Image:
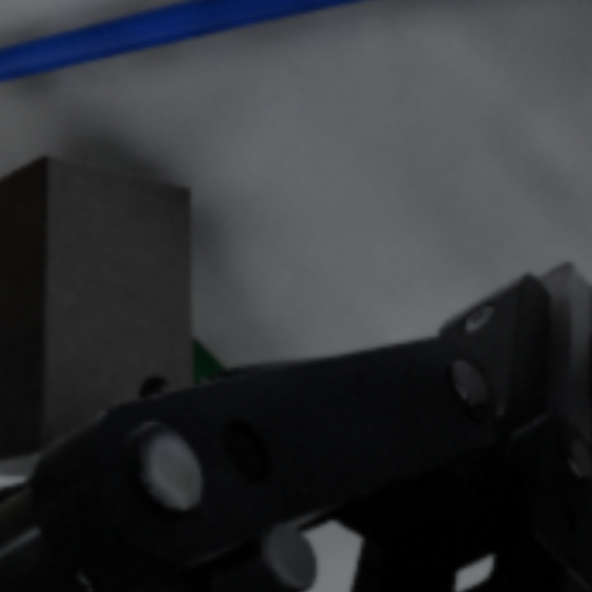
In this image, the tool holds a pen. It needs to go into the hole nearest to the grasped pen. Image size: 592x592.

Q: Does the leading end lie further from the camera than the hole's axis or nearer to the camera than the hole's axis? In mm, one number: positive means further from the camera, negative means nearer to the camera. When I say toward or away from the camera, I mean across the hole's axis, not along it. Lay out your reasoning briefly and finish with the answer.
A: Leading end at [202, 387], hole at [158, 398]
Gap along the axis ≈ 18.3 mm
Pushed straight in, it lands at [150, 399]
Its miss has a component of 7.4 px nearer to the camera
Scale that way ≈ 3.71 px/mm
Offset = 7.4 / 3.71 = 2.0 mm
So: -2.0

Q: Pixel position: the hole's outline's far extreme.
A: [175, 394]

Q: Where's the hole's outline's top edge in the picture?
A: [152, 376]

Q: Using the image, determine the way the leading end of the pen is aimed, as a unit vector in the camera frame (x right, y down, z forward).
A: [-0.59, 0.17, 0.79]

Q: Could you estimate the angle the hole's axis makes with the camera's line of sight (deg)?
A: 37

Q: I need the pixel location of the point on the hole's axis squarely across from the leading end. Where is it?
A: [209, 386]
